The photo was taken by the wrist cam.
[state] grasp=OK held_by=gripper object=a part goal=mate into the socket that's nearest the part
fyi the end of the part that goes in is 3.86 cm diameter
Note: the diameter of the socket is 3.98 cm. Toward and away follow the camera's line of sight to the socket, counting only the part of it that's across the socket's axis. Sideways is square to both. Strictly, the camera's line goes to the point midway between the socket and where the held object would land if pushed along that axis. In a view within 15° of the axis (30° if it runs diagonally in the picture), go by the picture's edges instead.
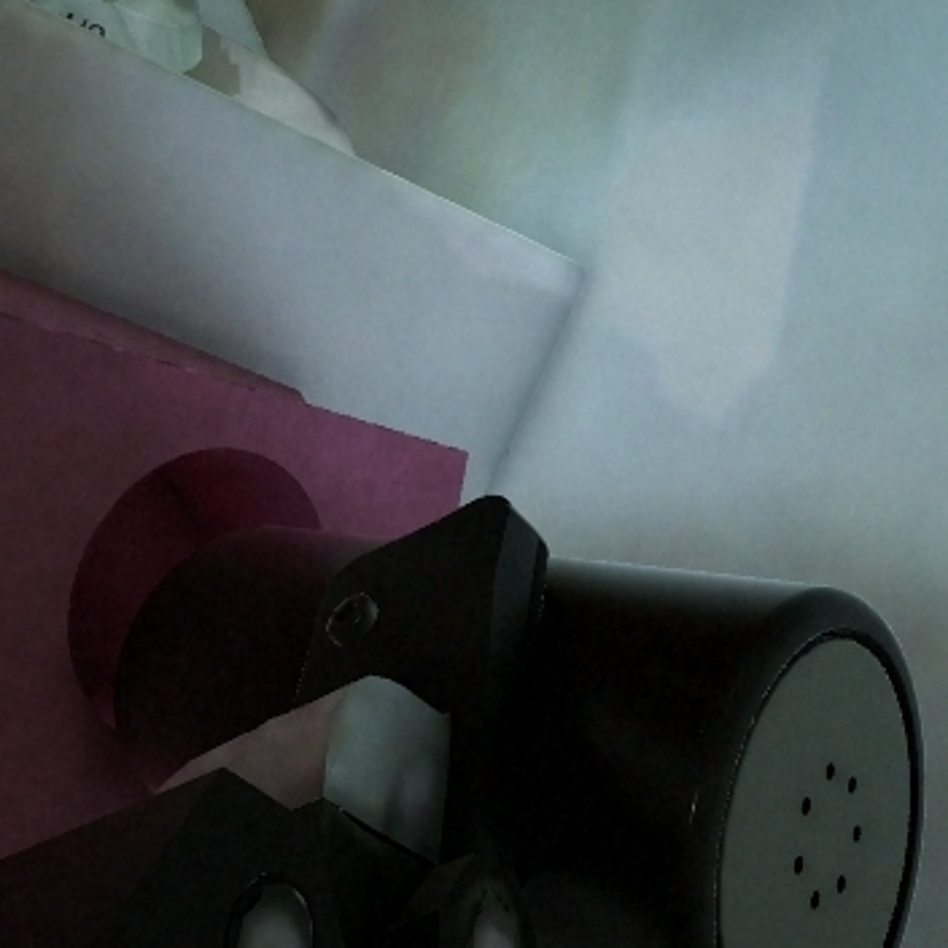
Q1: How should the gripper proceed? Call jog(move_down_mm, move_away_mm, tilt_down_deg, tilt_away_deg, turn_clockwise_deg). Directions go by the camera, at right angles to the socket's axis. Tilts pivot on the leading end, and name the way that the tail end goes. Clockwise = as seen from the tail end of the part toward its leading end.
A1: jog(-8.0, -6.9, -2, 7, 0)
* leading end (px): [253, 663]
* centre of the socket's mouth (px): [212, 592]
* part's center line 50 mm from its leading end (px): [500, 737]
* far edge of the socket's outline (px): [319, 617]
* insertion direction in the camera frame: [-0.85, 0.03, 0.53]
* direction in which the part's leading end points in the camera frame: [-0.77, 0.05, 0.63]
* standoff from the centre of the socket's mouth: 4 mm
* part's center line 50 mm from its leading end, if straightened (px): [539, 727]
